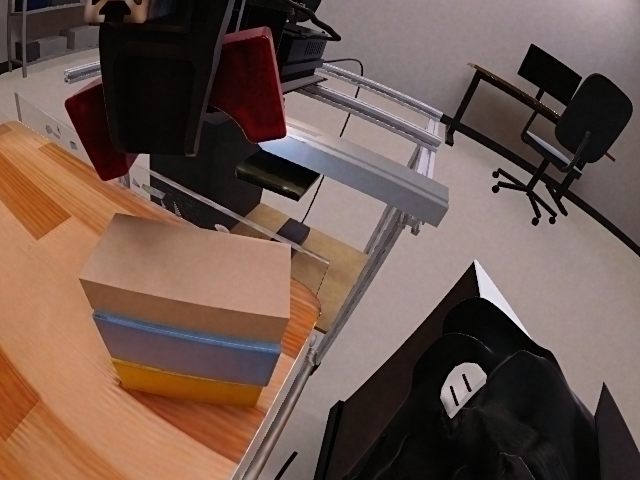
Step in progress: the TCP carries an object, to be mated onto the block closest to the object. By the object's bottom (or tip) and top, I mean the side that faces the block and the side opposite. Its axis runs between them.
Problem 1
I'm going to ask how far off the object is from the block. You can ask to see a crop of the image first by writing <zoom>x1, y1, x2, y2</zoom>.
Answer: <zoom>10, 0, 400, 390</zoom>
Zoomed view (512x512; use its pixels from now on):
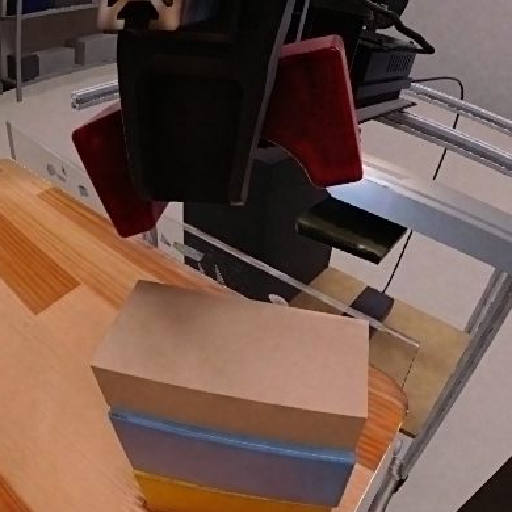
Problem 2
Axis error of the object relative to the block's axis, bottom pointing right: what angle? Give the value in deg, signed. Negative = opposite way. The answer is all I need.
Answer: 22
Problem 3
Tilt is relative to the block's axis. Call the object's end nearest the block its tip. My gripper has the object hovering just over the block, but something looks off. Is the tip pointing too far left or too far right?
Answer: Too far right.
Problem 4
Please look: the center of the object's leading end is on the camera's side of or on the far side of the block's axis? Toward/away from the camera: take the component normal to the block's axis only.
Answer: Far side
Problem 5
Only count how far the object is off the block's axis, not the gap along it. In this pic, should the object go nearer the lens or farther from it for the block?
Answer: Nearer
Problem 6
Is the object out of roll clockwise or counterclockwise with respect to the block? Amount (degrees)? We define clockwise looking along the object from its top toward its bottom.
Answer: Counterclockwise, 5°
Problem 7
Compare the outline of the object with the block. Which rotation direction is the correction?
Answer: Clockwise
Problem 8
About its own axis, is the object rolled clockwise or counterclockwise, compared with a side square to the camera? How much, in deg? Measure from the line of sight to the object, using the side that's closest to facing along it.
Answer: Clockwise, 18°
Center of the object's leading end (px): (241, 182)
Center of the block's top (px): (235, 341)
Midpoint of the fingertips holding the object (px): (214, 164)
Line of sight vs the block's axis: 43°
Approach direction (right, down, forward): [-0.28, 0.72, 0.63]
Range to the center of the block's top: 9.4 cm
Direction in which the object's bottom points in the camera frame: [0.10, 0.72, 0.69]
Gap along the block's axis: 21 mm
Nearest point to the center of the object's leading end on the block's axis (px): (237, 263)
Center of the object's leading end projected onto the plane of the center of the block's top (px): (236, 251)
